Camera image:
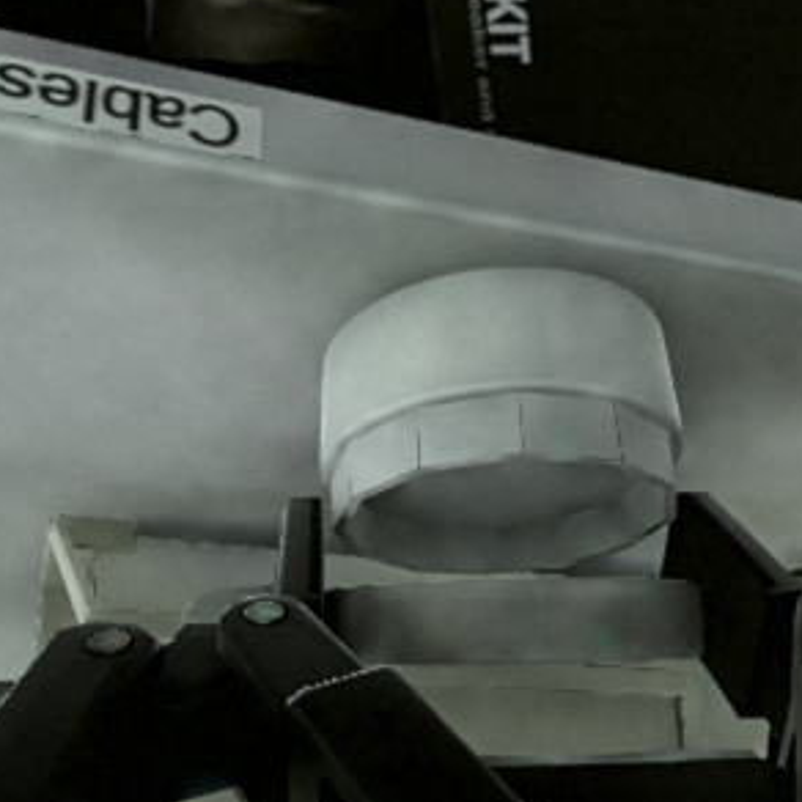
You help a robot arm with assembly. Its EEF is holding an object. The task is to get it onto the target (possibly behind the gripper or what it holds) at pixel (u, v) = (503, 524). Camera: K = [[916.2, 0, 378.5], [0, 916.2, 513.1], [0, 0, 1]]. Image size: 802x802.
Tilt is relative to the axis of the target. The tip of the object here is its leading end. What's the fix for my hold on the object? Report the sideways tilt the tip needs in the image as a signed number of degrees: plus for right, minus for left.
-3°

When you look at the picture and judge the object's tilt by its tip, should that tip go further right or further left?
The tip should go further left.

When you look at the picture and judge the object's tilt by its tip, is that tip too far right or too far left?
The tip is too far right.

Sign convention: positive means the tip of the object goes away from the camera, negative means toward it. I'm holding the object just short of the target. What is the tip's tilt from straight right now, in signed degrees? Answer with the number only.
-14

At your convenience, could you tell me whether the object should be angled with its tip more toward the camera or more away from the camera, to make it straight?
Away

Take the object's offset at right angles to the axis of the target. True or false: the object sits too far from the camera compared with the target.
True

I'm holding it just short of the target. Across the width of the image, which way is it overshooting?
To the left.

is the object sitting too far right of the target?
no

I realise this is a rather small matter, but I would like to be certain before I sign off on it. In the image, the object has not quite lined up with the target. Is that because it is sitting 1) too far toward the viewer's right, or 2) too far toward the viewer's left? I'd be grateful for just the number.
2
